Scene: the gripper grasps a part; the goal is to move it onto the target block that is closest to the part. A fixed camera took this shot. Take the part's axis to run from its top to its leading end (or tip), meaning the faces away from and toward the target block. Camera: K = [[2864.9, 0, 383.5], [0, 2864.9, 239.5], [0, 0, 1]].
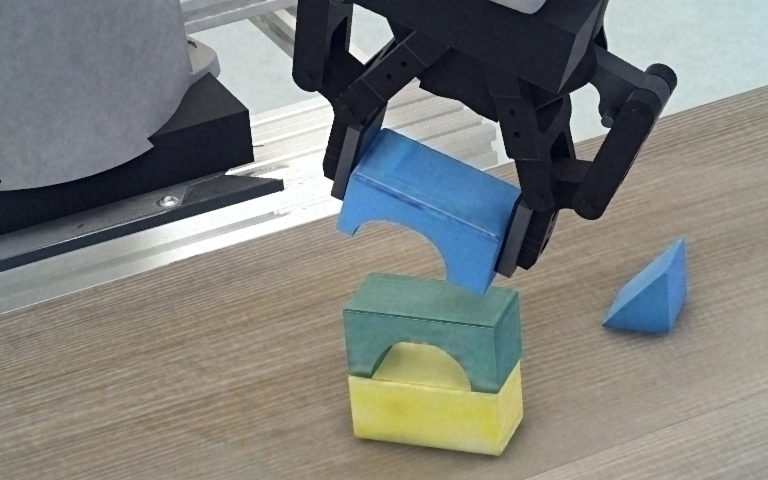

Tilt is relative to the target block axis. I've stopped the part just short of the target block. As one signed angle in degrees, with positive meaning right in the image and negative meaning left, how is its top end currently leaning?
14°
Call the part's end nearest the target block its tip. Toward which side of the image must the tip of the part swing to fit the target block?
Right
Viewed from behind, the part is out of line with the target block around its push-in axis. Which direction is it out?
Clockwise
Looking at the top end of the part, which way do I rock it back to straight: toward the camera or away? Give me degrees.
Away from the camera, 18°
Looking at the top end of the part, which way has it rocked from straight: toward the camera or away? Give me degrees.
Toward the camera, 18°
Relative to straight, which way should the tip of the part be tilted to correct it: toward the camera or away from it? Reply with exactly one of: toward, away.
toward
